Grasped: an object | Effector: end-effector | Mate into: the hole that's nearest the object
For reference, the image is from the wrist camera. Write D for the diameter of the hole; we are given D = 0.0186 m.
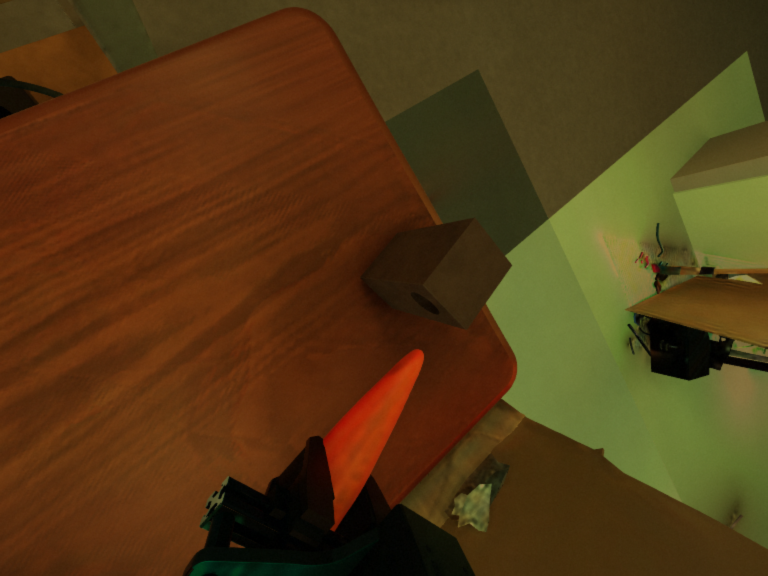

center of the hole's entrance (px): [424, 303]
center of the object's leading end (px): [421, 350]
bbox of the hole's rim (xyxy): [410, 292, 439, 314]
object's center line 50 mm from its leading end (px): [359, 436]
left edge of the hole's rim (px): [410, 293]
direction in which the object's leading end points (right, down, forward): [0.61, -0.76, 0.24]
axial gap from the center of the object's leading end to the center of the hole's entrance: 21.2 mm
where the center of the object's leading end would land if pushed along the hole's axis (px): [445, 317]
